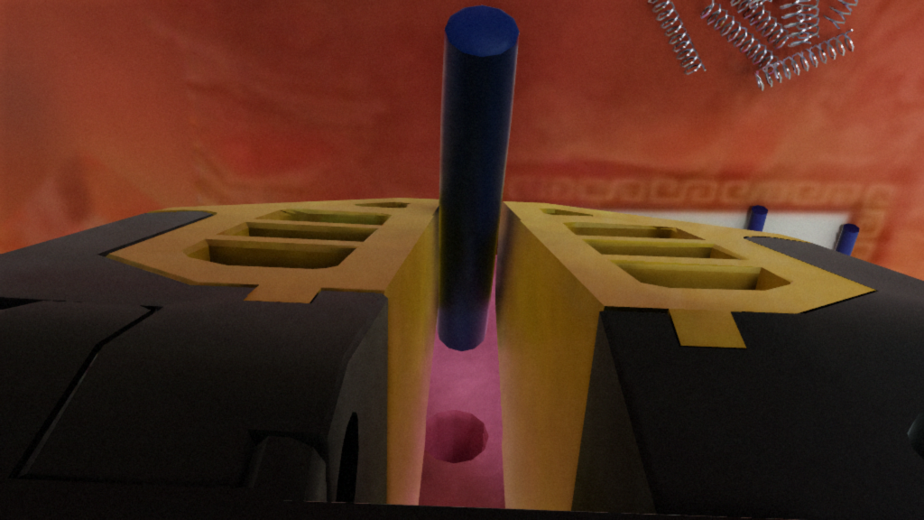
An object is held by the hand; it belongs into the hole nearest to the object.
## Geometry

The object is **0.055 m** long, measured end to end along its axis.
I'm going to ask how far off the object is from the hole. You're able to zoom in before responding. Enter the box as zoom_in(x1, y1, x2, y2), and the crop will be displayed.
zoom_in(260, 110, 670, 520)
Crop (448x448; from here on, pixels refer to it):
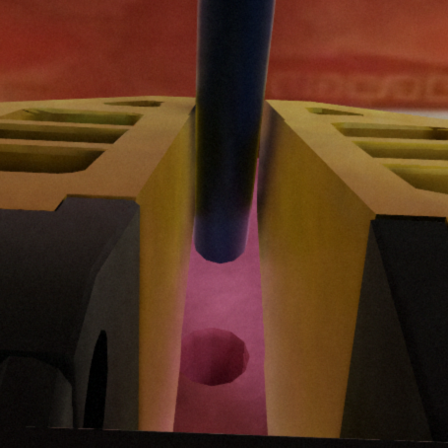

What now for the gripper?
Tilt the object's tail end 18 degrees away from the camera, pivoting on its leading end. Then slide it straight in.

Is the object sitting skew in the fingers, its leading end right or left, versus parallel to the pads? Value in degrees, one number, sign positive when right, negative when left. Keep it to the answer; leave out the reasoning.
0

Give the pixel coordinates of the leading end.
(220, 241)

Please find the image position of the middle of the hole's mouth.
(212, 355)

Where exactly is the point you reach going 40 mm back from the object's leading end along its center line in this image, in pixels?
(234, 32)

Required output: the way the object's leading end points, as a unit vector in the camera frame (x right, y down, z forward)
[-0.03, 0.55, 0.83]

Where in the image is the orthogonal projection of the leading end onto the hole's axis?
(216, 239)

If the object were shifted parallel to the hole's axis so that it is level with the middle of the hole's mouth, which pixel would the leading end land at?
(215, 357)
